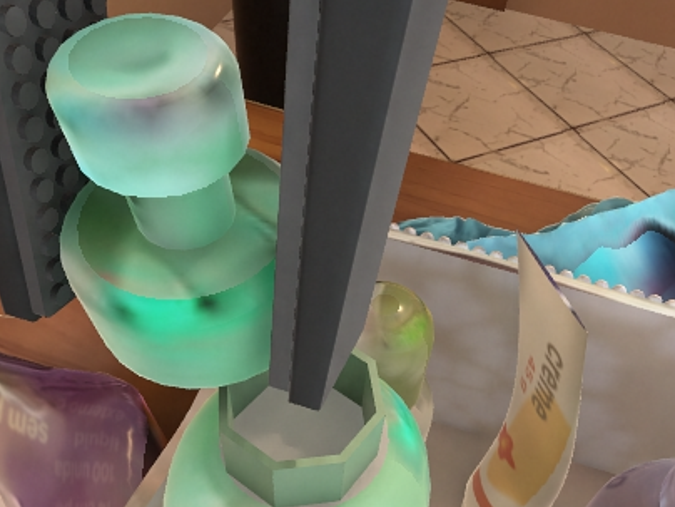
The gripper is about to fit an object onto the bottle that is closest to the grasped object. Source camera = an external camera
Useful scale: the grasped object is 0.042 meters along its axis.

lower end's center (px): (211, 294)
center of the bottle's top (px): (300, 393)
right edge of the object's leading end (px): (319, 282)
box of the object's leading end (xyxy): [98, 214, 319, 390]
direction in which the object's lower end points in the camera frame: [-0.08, 0.55, 0.83]
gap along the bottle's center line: 1.2 cm
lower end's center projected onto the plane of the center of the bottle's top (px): (218, 340)
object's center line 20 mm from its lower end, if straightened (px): (196, 195)
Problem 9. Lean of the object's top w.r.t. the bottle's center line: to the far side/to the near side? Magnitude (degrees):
5° to the near side
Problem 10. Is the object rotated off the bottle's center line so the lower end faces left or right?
right
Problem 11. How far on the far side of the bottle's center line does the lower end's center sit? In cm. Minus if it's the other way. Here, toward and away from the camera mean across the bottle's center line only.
1.2
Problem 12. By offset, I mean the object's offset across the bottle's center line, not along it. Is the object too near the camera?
No
